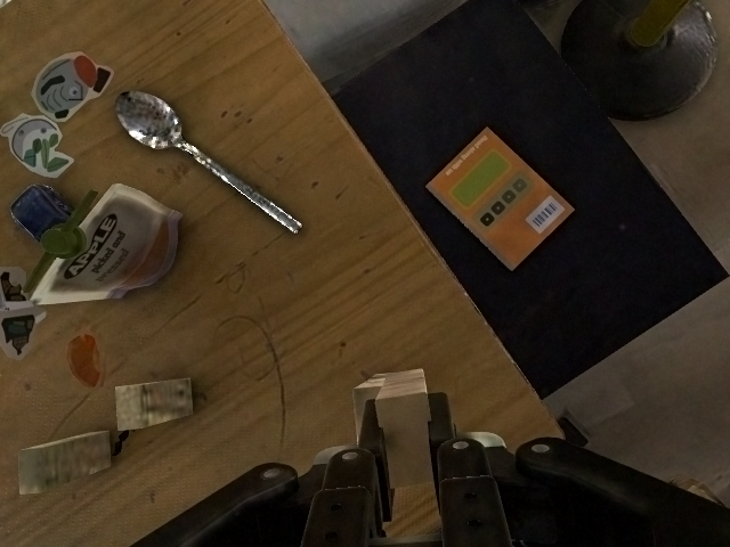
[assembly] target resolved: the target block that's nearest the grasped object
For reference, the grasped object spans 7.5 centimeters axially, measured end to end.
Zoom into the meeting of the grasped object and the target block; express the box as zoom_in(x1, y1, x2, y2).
zoom_in(330, 270, 510, 450)
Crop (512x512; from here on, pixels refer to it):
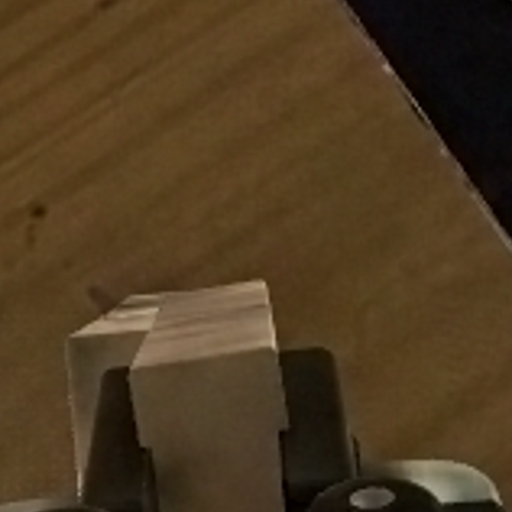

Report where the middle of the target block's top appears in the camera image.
(121, 417)

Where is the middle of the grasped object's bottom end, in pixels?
(228, 373)

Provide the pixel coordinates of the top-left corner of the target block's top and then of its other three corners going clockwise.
(62, 337), (162, 326), (181, 498), (79, 508)

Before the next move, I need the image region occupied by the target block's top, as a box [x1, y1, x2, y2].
[62, 326, 181, 508]

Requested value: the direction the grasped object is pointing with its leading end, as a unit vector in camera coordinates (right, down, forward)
[0.08, 0.08, 0.99]

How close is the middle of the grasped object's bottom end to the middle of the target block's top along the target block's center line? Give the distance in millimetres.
Unclear from nearly end-on: roughly 0 to 14 mm. A look from the side would help.

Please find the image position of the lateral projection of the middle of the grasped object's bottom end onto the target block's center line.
(116, 424)

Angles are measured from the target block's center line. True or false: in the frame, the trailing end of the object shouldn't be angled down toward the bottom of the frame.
True

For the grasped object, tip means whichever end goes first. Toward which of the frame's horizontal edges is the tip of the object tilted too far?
Toward the top edge

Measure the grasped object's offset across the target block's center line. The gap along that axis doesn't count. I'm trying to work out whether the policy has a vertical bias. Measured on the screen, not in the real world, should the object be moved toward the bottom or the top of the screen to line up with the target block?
Bottom

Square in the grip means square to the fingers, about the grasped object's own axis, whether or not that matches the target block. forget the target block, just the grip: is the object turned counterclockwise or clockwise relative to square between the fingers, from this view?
counterclockwise

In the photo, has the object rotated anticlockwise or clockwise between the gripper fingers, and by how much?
It has rotated 3.1° anticlockwise between the fingers.

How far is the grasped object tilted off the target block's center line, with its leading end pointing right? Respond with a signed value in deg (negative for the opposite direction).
-0.7

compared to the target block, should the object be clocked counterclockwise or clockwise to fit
clockwise

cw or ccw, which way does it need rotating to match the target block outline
cw
